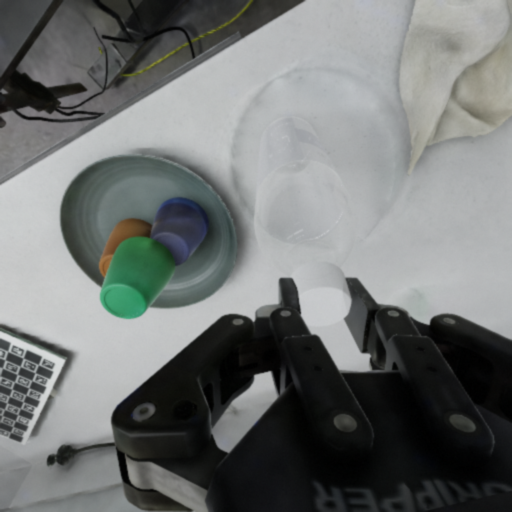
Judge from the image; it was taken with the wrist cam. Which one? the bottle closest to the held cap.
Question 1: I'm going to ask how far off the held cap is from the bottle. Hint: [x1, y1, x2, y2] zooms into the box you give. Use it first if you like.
[240, 200, 370, 330]
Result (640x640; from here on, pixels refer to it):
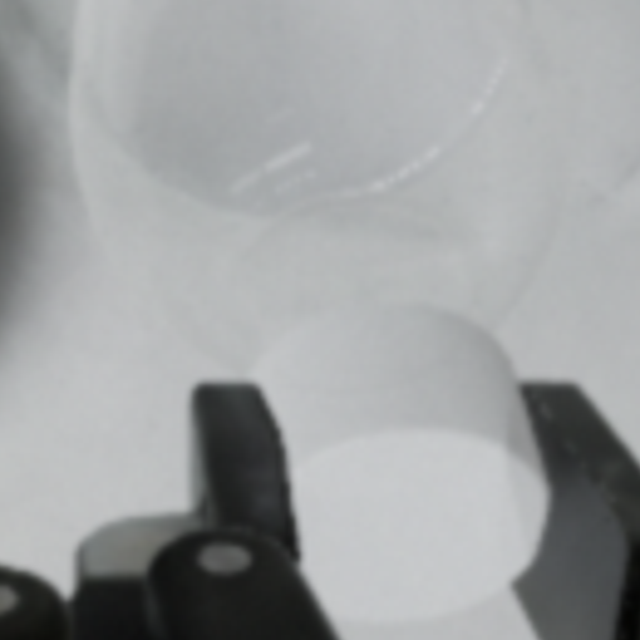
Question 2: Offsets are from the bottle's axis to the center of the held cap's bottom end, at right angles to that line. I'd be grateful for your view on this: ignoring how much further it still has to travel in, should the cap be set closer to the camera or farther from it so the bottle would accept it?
farther
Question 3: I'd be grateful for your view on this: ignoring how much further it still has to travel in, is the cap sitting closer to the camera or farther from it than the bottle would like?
closer
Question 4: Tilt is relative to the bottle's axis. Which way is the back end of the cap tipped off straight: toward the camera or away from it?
The back end is tipped away from the camera.
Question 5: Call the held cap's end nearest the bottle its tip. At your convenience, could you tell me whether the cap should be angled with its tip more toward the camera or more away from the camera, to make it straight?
Away
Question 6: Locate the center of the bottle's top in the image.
[361, 319]
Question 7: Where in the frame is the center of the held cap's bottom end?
[376, 406]
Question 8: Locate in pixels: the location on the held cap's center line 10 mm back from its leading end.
[390, 476]
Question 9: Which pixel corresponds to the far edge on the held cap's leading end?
[394, 495]
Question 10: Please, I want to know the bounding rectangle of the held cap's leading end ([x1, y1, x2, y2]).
[237, 303, 516, 498]
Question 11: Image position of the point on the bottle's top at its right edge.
[504, 291]
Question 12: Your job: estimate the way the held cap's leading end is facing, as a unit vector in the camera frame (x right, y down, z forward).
[0.00, -0.65, 0.76]
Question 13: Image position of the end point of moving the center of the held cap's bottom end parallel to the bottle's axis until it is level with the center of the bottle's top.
[356, 308]
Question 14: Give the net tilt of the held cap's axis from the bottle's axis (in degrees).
8
